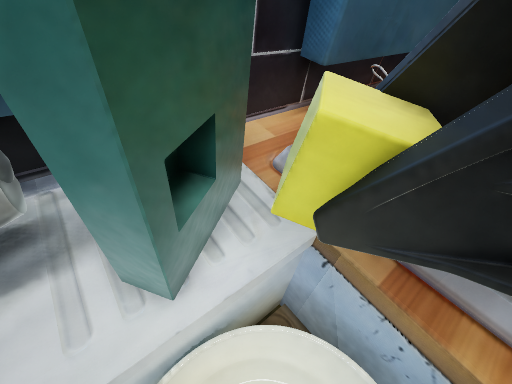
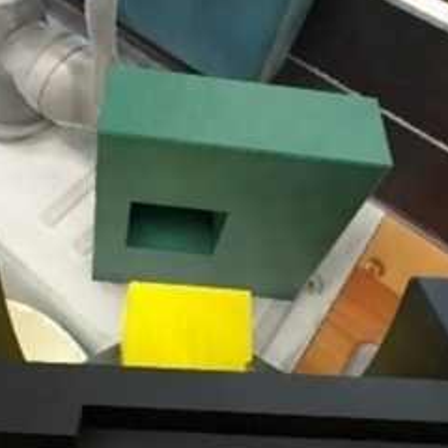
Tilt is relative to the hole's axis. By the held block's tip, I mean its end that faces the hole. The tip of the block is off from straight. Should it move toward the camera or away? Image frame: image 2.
away
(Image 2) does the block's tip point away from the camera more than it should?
no
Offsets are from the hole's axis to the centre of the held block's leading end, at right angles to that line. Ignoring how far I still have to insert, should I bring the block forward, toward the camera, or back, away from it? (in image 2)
I should bring it back.
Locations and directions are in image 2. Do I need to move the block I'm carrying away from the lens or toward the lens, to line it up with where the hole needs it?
I need to move it away from the lens.
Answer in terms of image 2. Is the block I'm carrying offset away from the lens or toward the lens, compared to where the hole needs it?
It's offset toward the lens.
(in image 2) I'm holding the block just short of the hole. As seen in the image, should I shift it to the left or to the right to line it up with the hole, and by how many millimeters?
To the left, 3.5 mm
